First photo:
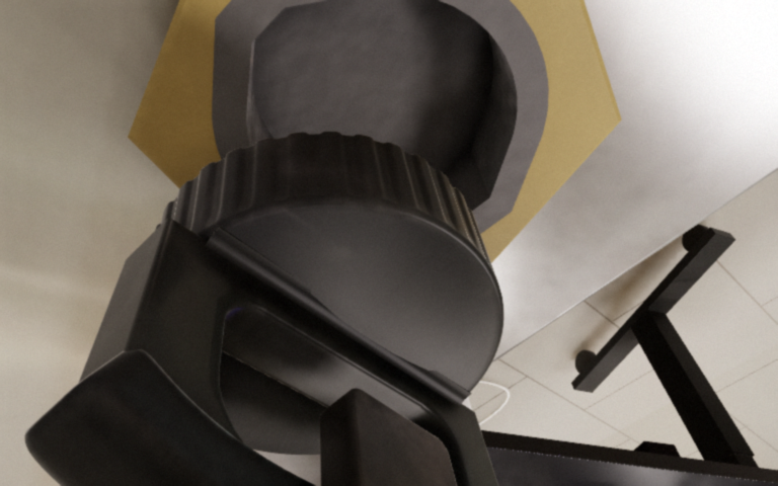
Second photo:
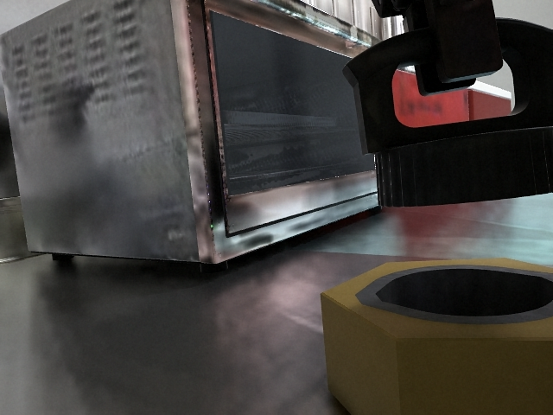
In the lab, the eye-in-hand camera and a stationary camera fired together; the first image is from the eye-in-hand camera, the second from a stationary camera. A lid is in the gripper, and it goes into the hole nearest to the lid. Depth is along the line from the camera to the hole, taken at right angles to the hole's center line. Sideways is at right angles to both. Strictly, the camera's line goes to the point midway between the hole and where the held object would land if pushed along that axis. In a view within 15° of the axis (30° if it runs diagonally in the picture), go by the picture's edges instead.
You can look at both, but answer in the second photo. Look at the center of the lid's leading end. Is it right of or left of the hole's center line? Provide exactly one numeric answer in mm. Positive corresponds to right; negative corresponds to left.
2.8

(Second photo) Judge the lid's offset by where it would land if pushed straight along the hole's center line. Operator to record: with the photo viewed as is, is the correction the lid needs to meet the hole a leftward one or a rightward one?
Leftward

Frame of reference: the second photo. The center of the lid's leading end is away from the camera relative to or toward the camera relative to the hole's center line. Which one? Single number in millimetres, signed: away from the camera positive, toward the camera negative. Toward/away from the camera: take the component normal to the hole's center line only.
-20.3

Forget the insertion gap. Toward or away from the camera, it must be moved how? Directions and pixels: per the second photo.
Away from the camera

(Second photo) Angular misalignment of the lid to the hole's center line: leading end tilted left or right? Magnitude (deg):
3° right

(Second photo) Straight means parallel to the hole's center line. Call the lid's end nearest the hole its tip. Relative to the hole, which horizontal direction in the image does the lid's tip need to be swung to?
Left

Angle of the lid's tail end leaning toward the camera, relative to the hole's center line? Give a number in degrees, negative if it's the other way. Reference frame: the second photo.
-2

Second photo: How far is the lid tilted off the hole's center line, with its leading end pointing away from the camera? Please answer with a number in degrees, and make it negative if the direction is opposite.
-2
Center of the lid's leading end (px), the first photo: (321, 274)
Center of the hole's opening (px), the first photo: (385, 129)
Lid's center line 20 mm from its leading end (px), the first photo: (326, 341)
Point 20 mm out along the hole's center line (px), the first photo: (393, 171)
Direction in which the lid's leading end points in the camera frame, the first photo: [-0.13, -0.60, 0.79]
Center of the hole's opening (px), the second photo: (463, 288)
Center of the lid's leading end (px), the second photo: (466, 197)
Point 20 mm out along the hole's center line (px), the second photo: (461, 245)
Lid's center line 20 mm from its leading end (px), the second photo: (460, 146)
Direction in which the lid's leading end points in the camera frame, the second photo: [0.12, 0.99, 0.04]
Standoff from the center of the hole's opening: 43.7 mm
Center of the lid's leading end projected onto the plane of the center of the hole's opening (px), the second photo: (471, 303)
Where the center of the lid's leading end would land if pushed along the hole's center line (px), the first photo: (317, 162)

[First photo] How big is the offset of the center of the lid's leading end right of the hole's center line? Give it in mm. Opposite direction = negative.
-18.9

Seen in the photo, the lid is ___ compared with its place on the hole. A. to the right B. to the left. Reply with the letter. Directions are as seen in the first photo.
B
